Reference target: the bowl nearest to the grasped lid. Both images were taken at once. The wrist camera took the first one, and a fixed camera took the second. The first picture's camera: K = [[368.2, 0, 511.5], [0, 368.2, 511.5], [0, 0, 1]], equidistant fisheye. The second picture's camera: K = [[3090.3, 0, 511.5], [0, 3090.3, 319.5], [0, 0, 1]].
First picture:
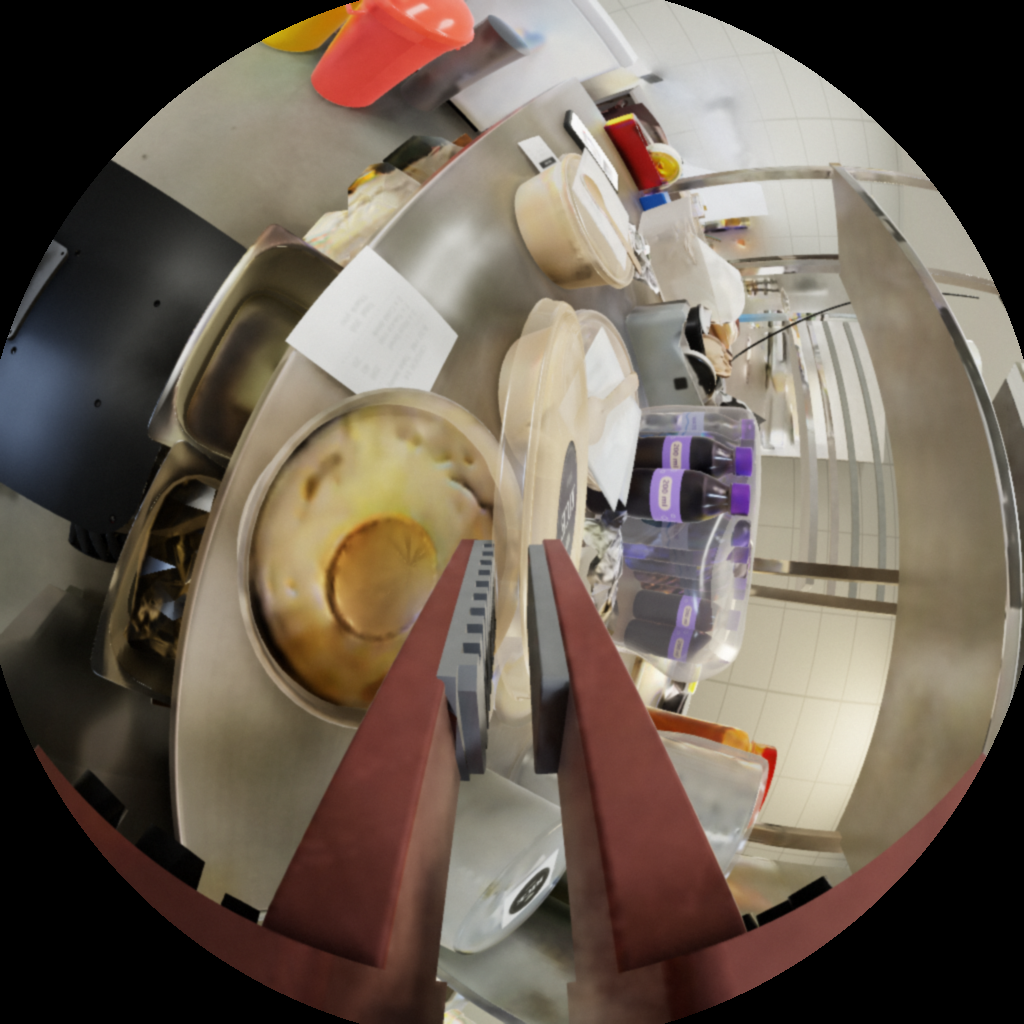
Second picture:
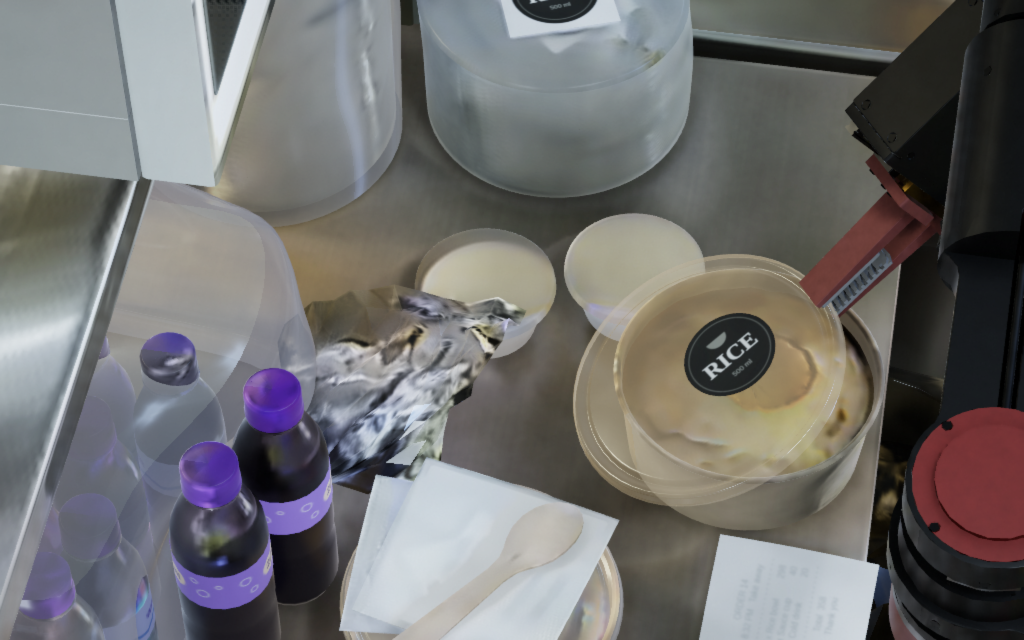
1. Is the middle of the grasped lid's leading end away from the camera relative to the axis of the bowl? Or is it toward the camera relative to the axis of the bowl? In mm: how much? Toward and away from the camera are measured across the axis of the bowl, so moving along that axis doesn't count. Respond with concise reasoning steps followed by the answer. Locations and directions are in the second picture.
The second picture: leading end at (708, 379), bowl at (749, 371)
The first picture: leading end at (555, 501), bowl at (421, 570)
Let g be the gap along the axis, d the offset away from the second picture's camera, and s the offset to the right in the second picture
s ≈ -21.2 mm
In the second picture it looks -5.7 mm out along the axis: 0.61 g + 0.79 d + 0.01 s = -5.7
In the first picture it looks -39.6 mm across the axis (down is positive): 1.0 d + 0.05 s = -39.6
Solving: g = 40.9 mm, d = -38.5 mm
=> Toward, 38.5 mm

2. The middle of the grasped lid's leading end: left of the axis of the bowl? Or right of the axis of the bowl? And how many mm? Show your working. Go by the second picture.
Leading end at (708, 379), bowl at (749, 371)
Gap along the axis ≈ 40.9 mm
Pushed straight on, it lands at (704, 426)
Its miss has a component of 39.9 px left
Scale that way ≈ 1.89 px/mm
Offset = 39.9 / 1.89 = 21.1 mm
=> Left, 21.1 mm

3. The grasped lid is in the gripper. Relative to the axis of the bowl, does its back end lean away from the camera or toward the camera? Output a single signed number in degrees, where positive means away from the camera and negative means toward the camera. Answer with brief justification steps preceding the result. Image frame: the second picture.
Leading end at (708, 379)
10 mm back along its center line: (701, 369)
If it were straight, that would be at (708, 367)
The difference has a component of 1.6 px toward the camera
At about 1.54 px/mm, that's 1.6 / 1.54 = 1.0 mm
Its back end leans asin(1.0 / 10) = 6° that way, so its leading end points away from the camera
=> -6

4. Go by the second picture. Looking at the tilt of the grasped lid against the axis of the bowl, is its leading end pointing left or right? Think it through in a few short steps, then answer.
Leading end at (708, 379)
10 mm back along its center line: (701, 369)
If it were straight, that would be at (708, 367)
The difference has a component of 7.3 px left
At about 1.95 px/mm, that's 7.3 / 1.95 = 3.7 mm
Its back end leans asin(3.7 / 10) = 22° that way, so its leading end points right
=> Right
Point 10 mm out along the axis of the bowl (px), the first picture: (437, 575)
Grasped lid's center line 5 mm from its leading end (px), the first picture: (568, 502)
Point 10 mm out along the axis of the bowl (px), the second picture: (749, 359)
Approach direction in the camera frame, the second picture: [0.01, 0.62, 0.78]
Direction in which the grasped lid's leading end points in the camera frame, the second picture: [0.39, 0.52, 0.76]
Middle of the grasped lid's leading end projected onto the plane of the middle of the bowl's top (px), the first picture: (479, 496)
